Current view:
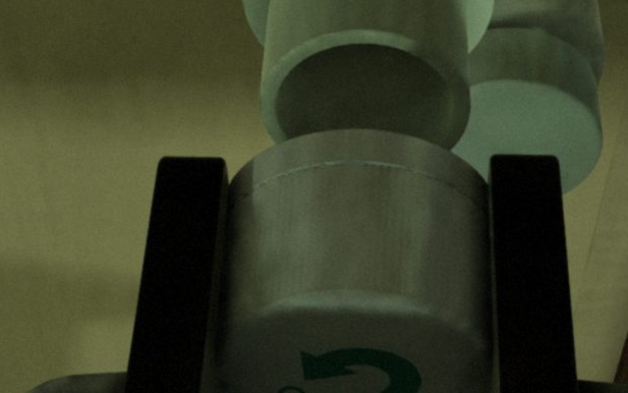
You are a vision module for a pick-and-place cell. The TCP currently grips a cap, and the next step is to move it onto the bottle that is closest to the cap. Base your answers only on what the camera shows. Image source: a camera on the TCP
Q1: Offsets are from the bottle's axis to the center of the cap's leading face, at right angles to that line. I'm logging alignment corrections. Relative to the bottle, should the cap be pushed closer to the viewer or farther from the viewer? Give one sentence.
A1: It should be pushed closer to the viewer.
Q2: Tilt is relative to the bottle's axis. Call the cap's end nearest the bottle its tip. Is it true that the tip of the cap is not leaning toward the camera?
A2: No
